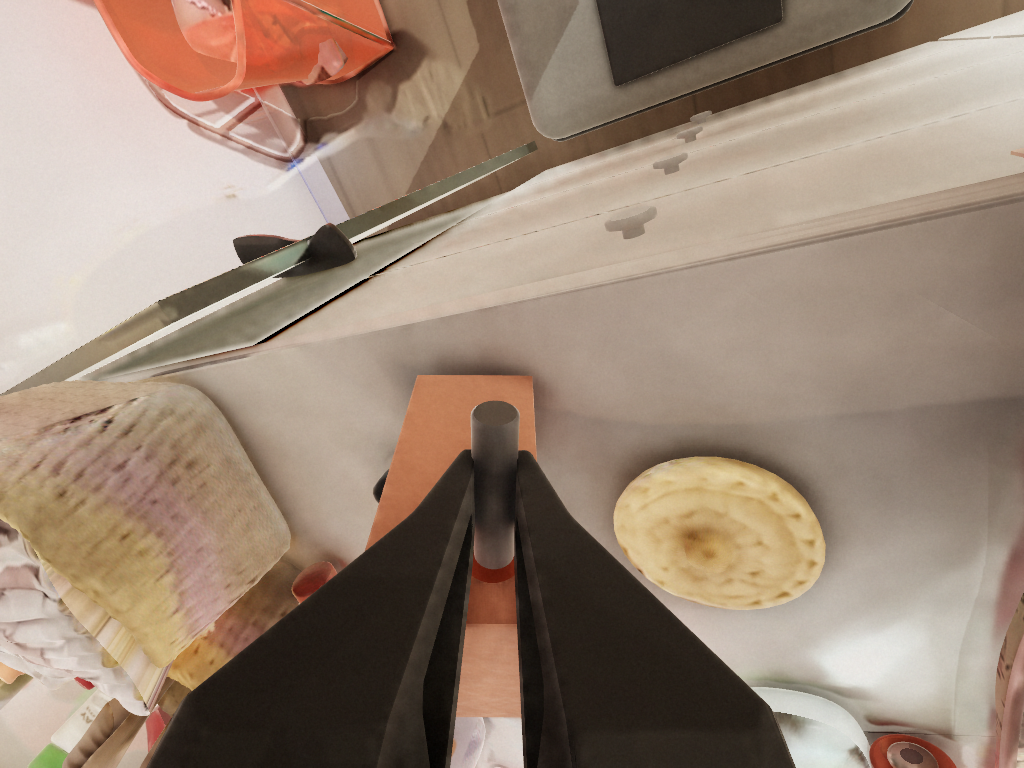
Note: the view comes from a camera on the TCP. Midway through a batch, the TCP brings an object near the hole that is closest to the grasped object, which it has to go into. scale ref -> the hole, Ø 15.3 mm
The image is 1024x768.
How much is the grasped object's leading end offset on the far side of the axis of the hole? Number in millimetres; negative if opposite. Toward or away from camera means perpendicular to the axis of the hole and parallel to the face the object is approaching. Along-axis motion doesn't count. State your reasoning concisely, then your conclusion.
Leading end at [494, 556], hole at [493, 557]
Gap along the axis ≈ 3.5 mm
Pushed straight in, it lands at [494, 565]
Its miss has a component of 8.0 px closer to the camera
Scale that way ≈ 3.27 px/mm
Offset = 8.0 / 3.27 = 2.4 mm
Answer: -2.4
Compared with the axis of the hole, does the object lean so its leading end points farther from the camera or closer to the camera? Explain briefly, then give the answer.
If it were straight, the object would be seen about 37° from end-on
It's seen about 39° from end-on
Its rear end leans 39 - 37 = 2° farther from the camera, so its leading end points closer to the camera
Answer: Closer
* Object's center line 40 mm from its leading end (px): [495, 430]
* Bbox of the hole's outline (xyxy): [463, 533, 522, 582]
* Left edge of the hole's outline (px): [463, 558]
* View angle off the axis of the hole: 37 degrees
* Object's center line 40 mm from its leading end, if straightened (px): [491, 433]
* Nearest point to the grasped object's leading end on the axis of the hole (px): [493, 548]
